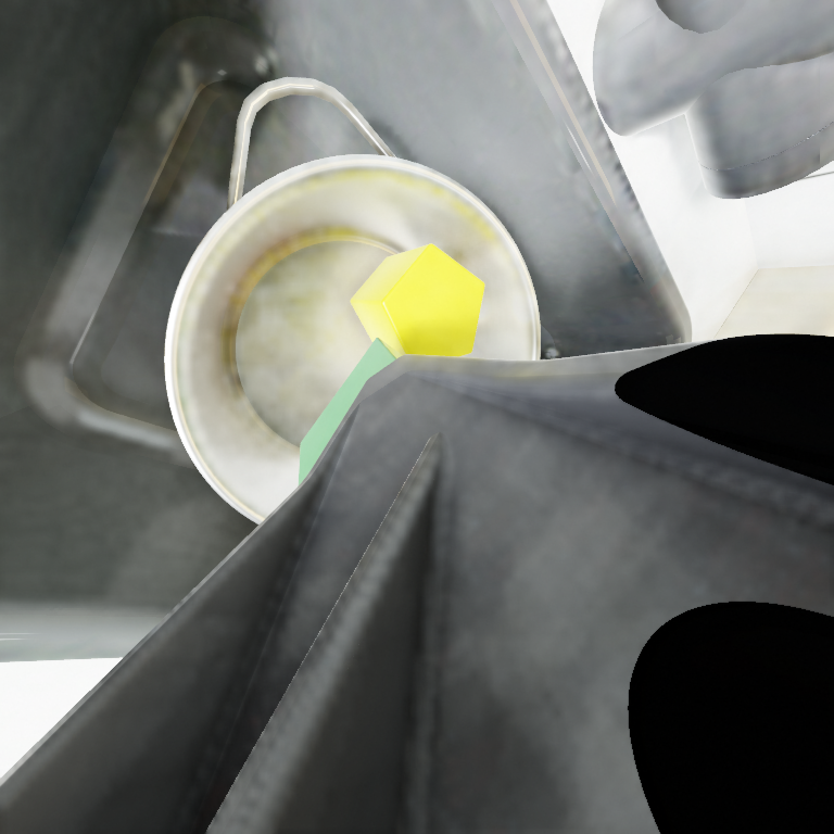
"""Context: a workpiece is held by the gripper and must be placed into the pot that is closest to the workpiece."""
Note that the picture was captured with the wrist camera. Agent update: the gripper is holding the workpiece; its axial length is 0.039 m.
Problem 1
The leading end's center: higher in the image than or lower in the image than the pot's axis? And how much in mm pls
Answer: Lower, 4.8 mm

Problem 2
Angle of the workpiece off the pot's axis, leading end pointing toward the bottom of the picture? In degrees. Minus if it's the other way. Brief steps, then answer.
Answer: Leading end at (373, 413)
10 mm back along its center line: (380, 428)
If it were straight, that would be at (385, 424)
The difference has a component of 2.8 px toward the bottom of the picture
At about 3.35 px/mm, that's 2.8 / 3.35 = 0.8 mm
Its back end leans asin(0.8 / 10) = 5° that way, so its leading end points toward the top of the picture
Answer: -5

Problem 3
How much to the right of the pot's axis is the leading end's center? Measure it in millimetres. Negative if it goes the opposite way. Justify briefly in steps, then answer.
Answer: Leading end at (373, 413), pot at (402, 389)
Gap along the axis ≈ 4.2 mm
Pushed straight in, it lands at (369, 408)
Its miss has a component of 33.8 px to the left
Scale that way ≈ 2.98 px/mm
Offset = 33.8 / 2.98 = 11.3 mm
Answer: -11.3

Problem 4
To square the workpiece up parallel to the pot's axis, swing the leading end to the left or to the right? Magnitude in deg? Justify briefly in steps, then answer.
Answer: Leading end at (373, 413)
10 mm back along its center line: (380, 428)
If it were straight, that would be at (385, 424)
The difference has a component of 4.8 px to the left
At about 3.5 px/mm, that's 4.8 / 3.5 = 1.4 mm
Its back end leans asin(1.4 / 10) = 8° that way, so its leading end points to the right
Answer: Left, 8 degrees

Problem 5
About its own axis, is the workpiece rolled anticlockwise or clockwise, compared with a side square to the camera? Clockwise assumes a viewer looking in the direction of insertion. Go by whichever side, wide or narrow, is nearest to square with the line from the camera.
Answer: Anticlockwise

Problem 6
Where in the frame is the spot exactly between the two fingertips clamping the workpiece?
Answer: (430, 405)

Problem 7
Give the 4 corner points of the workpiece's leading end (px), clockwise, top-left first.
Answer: (376, 335), (442, 385), (371, 476), (299, 443)

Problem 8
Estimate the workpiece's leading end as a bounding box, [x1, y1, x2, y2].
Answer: [299, 335, 442, 476]

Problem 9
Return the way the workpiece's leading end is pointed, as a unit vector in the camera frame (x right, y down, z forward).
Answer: [-0.31, -0.42, 0.85]

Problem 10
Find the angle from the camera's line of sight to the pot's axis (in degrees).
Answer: 28 degrees

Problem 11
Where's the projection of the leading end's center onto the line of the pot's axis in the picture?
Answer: (407, 393)
